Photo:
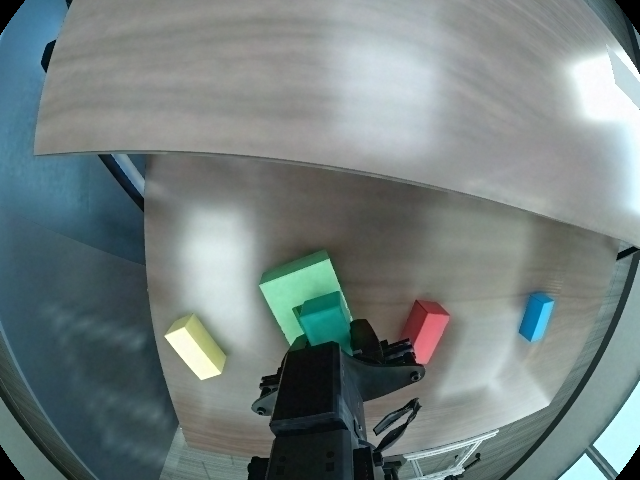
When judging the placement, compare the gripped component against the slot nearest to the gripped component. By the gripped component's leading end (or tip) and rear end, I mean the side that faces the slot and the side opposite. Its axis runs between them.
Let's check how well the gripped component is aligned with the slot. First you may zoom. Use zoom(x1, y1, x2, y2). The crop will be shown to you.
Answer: zoom(260, 230, 420, 390)
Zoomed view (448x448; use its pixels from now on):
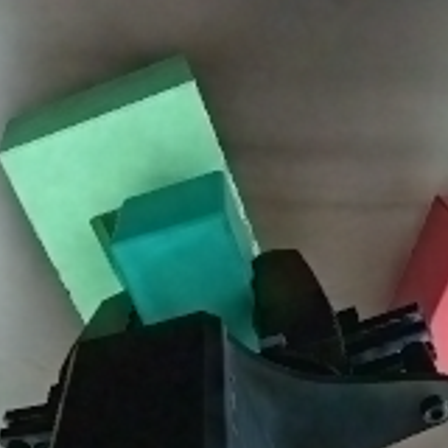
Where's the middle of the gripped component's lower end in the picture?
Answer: (208, 276)
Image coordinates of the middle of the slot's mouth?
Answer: (172, 282)
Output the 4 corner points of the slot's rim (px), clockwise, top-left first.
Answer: (87, 219), (184, 183), (248, 336), (162, 366)
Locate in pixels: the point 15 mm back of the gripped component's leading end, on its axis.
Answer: (207, 303)
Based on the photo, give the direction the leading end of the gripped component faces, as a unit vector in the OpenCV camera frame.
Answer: [0.06, -0.17, 0.98]
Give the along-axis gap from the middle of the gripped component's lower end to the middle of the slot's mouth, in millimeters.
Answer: 17 mm
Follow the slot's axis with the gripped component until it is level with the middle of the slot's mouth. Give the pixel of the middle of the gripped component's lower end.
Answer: (200, 246)
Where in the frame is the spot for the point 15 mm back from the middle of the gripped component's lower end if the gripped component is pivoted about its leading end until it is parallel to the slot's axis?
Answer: (215, 306)
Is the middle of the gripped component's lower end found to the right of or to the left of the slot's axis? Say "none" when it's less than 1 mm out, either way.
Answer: Right
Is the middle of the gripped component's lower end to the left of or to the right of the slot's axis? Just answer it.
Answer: Right
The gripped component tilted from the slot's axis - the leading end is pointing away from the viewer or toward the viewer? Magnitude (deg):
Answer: Away, 6°
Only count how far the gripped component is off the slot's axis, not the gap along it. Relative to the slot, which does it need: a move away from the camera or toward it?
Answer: away
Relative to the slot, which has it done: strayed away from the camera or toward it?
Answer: toward
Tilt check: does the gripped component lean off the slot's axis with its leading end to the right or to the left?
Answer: Right
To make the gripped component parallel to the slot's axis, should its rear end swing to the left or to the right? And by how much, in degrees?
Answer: Right, 7°
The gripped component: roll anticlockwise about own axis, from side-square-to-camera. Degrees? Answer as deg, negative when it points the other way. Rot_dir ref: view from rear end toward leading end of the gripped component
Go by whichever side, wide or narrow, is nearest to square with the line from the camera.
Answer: +20
